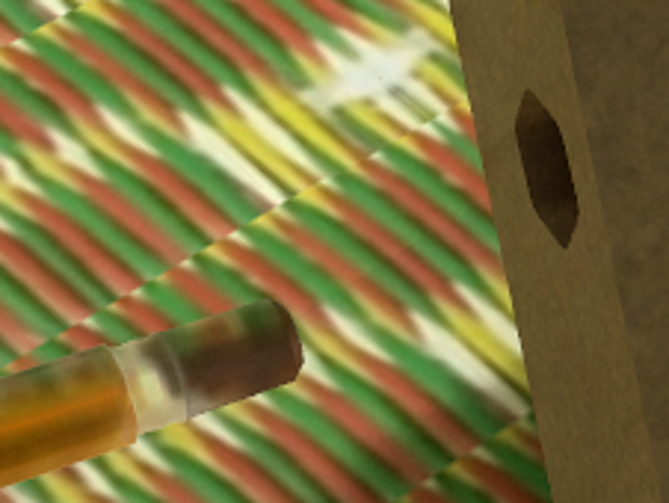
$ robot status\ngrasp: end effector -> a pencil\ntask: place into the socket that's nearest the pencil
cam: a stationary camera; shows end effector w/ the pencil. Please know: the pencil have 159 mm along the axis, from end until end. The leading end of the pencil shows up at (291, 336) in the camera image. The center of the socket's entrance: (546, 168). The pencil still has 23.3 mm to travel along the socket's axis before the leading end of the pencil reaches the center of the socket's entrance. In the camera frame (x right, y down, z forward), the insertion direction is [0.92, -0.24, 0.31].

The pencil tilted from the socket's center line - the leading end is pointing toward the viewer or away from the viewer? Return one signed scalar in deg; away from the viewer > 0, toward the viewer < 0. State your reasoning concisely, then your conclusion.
Leading end at (291, 336)
10 mm back along its center line: (169, 376)
If it were straight, that would be at (167, 369)
The difference has a component of 0.5 px toward the viewer
At about 2.21 px/mm, that's 0.5 / 2.21 = 0.2 mm
Its tail end leans asin(0.2 / 10) = 1° that way, so its leading end points away from the viewer
Answer: 1
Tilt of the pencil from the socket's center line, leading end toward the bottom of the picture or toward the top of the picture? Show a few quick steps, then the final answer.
Leading end at (291, 336)
10 mm back along its center line: (169, 376)
If it were straight, that would be at (167, 369)
The difference has a component of 7.4 px toward the bottom of the picture
At about 13.08 px/mm, that's 7.4 / 13.08 = 0.6 mm
Its tail end leans asin(0.6 / 10) = 3° that way, so its leading end points toward the top of the picture
Answer: up
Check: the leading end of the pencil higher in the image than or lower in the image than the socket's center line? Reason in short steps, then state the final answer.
Leading end at (291, 336), socket at (546, 168)
Gap along the axis ≈ 23.3 mm
Pushed straight in, it lands at (569, 261)
Its miss has a component of 94.9 px toward the bottom of the picture
Scale that way ≈ 12.55 px/mm
Offset = 94.9 / 12.55 = 7.6 mm
Answer: lower
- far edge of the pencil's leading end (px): (281, 338)
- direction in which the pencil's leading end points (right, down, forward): [0.90, -0.29, 0.33]
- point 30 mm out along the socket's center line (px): (184, 263)
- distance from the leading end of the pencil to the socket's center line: 7.6 mm
